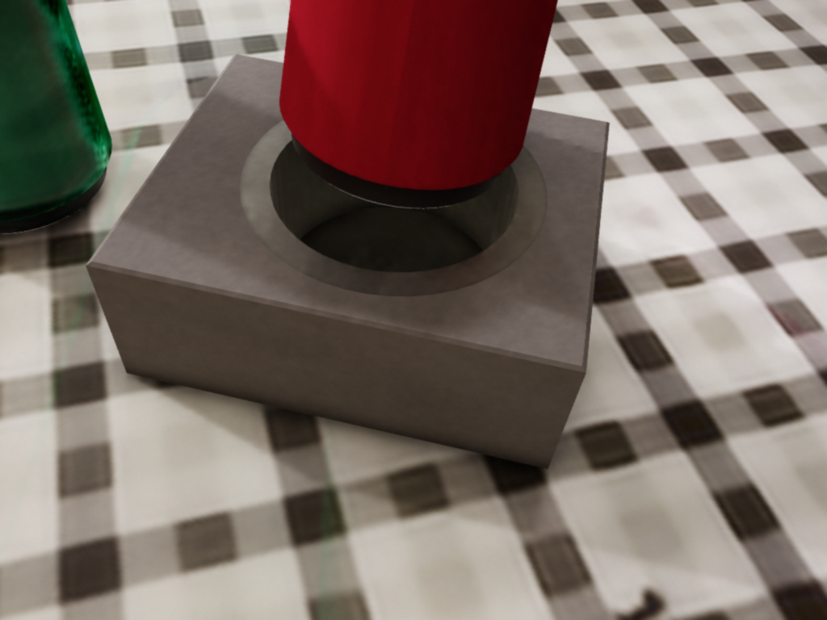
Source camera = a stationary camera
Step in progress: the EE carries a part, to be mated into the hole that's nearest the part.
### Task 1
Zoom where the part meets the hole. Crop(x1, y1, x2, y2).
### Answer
crop(140, 0, 610, 470)
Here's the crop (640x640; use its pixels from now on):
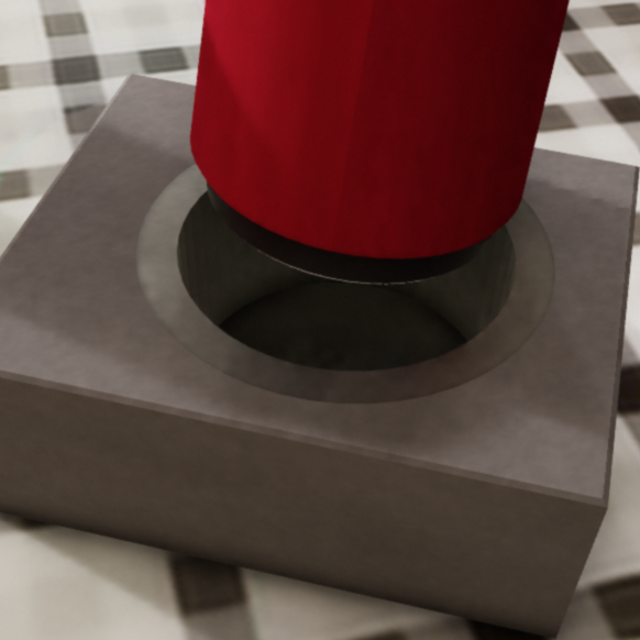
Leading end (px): [351, 199]
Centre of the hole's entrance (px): [348, 247]
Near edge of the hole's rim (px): [341, 370]
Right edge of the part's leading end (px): [492, 220]
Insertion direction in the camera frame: [-0.06, 0.65, 0.76]
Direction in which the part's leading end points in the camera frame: [-0.16, 0.71, 0.69]
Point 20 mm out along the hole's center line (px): [354, 136]
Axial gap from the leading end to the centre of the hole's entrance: 4 mm
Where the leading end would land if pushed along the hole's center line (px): [350, 219]
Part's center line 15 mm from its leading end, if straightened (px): [356, 115]

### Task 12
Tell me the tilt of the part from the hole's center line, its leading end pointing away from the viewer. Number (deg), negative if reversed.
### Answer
-6

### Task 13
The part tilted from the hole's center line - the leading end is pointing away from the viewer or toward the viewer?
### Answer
Toward

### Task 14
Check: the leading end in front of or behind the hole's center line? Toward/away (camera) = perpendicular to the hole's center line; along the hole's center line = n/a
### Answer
Behind
